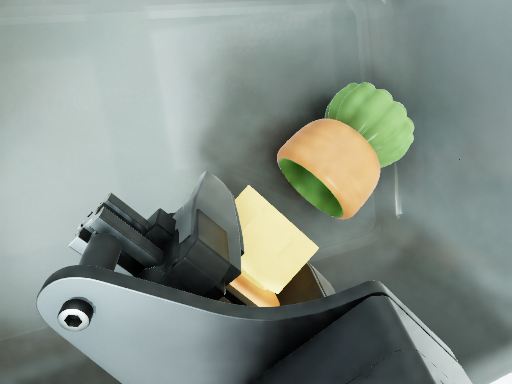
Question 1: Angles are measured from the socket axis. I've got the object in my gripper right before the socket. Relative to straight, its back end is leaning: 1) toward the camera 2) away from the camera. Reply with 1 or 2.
2

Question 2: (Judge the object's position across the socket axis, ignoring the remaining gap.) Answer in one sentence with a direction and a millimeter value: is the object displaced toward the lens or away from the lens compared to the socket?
It is displaced 18 mm toward the lens.

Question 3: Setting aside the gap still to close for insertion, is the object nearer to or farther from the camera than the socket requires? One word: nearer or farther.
nearer

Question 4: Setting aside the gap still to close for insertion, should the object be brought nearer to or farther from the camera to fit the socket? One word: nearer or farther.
farther
